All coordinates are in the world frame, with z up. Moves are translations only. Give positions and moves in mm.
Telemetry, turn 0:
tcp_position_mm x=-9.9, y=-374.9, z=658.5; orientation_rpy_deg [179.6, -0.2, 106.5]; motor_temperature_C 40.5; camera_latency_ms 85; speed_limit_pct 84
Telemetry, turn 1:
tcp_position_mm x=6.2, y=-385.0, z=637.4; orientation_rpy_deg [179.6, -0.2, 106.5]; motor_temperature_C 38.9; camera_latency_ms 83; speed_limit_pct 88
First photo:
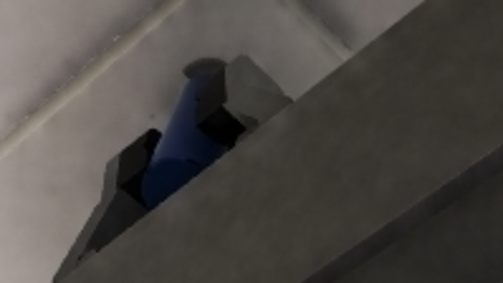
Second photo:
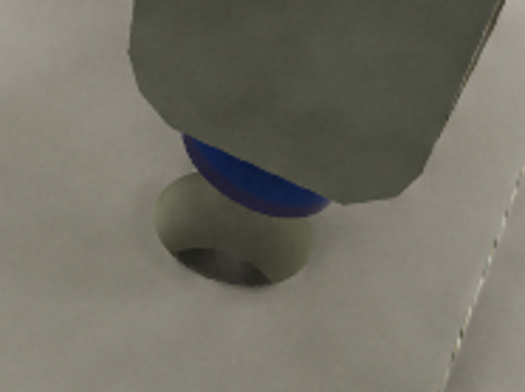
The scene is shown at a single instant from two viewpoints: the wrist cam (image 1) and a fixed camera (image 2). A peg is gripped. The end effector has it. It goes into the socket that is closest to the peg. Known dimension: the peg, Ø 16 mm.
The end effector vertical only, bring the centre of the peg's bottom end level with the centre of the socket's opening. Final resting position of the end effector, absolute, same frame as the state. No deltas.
x=6.2, y=-385.0, z=625.9

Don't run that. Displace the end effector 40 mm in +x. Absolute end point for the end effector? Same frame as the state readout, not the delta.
x=46.2, y=-385.0, z=637.4

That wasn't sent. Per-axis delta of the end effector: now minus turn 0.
x=16.1, y=-10.1, z=-21.1
